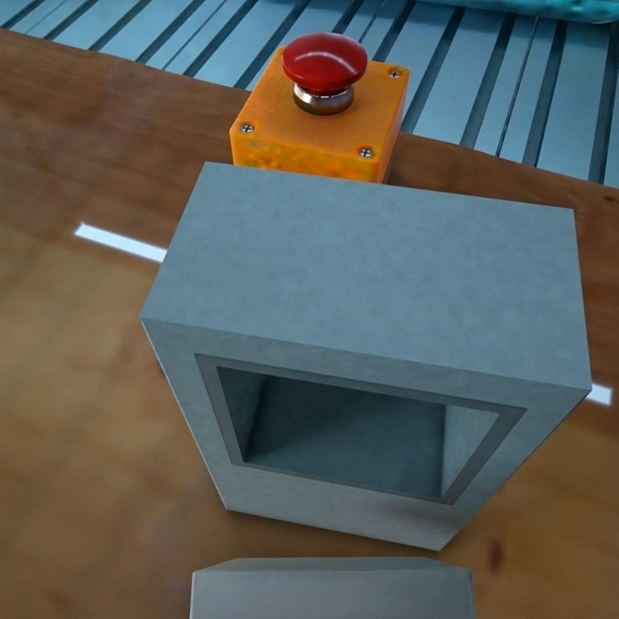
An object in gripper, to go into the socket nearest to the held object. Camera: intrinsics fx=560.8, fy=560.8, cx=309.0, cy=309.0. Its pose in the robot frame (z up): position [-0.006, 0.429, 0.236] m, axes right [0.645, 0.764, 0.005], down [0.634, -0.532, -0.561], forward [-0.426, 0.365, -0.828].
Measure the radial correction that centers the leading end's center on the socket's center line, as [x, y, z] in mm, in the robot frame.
[-0.7, -0.5, 18.9]

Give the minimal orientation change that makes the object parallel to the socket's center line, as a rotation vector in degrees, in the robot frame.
[-10, -8, -11]

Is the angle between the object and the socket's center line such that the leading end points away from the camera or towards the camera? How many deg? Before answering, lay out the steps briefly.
If it were straight, the object would be seen about 80° from end-on
It's seen about 93° from end-on
Its rear end leans 93 - 80 = 13° away from the camera, so its leading end points towards the camera
Answer: Towards, 13 degrees

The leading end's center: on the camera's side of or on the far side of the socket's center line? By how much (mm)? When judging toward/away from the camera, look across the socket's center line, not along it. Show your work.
Leading end at (330, 562), socket at (346, 442)
Gap along the axis ≈ 25.5 mm
Pushed straight in, it lands at (345, 467)
Its miss has a component of 24.4 px away from the camera
Scale that way ≈ 1.29 px/mm
Offset = 24.4 / 1.29 = 18.9 mm
Answer: Far side, 18.9 mm

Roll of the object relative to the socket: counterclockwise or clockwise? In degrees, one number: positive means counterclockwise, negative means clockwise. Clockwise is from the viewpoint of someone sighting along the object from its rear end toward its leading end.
+1

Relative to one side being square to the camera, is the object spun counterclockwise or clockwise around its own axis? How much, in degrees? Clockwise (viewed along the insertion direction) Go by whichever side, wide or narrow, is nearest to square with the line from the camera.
0 degrees

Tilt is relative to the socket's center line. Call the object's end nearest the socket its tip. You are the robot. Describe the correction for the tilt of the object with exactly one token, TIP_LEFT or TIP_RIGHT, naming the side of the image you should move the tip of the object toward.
TIP_RIGHT
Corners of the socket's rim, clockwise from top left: (215, 365), (500, 413), (441, 498), (243, 462)
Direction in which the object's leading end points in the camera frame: [-0.01, -0.93, 0.37]
